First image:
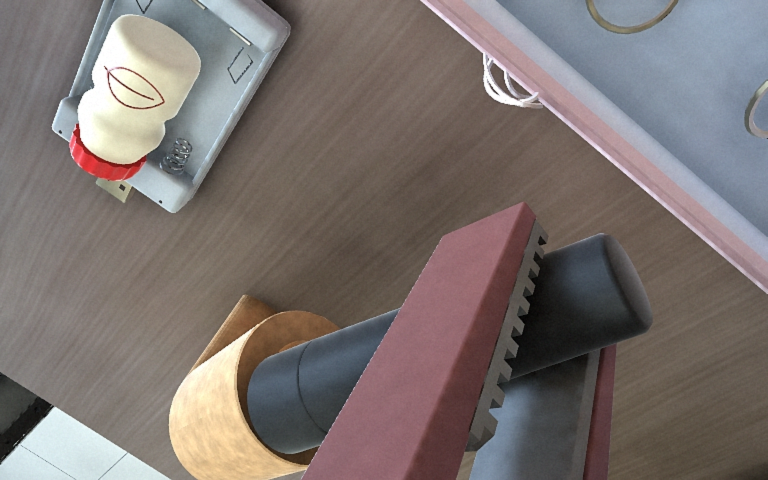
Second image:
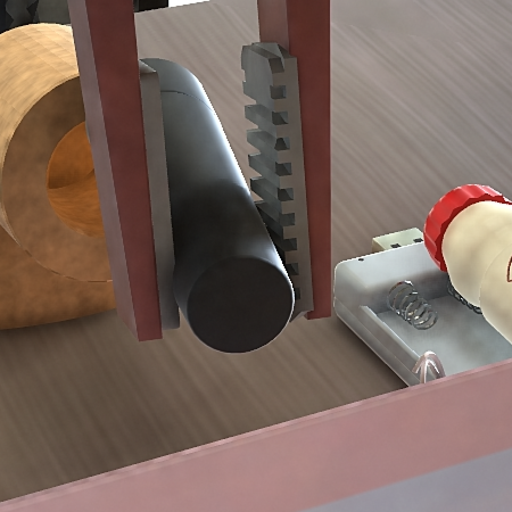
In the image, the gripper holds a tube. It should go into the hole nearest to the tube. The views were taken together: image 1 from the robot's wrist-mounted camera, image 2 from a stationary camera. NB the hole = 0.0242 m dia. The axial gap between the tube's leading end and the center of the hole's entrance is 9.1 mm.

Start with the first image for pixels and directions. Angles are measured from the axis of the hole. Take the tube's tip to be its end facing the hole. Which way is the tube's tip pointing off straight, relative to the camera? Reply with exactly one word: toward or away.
toward
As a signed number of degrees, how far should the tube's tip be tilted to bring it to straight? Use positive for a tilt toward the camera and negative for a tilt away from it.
-10°
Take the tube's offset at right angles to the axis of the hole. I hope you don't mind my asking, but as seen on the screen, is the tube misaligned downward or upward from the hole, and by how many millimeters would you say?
Downward, 2.0 mm
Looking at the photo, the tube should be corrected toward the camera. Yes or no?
No
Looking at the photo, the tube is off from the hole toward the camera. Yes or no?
Yes
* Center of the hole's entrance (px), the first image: (308, 383)
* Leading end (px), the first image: (285, 402)
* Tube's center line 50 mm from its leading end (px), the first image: (453, 342)
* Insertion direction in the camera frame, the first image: [-0.61, 0.43, 0.66]
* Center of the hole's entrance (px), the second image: (106, 177)
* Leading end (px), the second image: (146, 116)
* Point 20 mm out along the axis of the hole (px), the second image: (138, 203)
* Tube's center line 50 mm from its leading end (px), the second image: (198, 220)
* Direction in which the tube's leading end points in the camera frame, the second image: [-0.15, -0.43, 0.89]
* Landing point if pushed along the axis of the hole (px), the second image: (132, 106)
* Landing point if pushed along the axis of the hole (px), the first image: (267, 410)
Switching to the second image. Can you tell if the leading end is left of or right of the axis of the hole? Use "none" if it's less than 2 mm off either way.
Right
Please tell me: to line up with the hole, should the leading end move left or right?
Left
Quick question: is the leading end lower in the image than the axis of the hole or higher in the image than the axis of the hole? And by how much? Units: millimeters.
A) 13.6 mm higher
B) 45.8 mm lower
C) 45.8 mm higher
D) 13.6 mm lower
A
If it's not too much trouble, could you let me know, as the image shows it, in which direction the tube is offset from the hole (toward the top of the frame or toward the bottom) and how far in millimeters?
Toward the top of the frame, 13.6 mm
